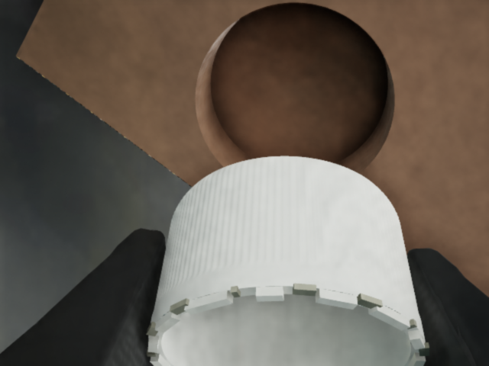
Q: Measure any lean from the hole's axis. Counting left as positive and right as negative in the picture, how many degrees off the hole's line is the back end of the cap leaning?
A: -10°
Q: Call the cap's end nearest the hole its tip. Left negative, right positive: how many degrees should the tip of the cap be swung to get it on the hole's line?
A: 10°
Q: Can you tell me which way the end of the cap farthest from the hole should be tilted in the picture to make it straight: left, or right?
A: Left
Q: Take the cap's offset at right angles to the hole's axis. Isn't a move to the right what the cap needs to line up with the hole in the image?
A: No
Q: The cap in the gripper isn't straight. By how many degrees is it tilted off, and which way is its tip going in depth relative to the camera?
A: 22°, tip toward the camera
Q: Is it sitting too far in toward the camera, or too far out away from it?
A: Too far out away from it
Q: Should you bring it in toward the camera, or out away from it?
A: In toward the camera
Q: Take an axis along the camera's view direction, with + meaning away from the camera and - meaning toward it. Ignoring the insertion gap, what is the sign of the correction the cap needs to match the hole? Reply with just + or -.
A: -
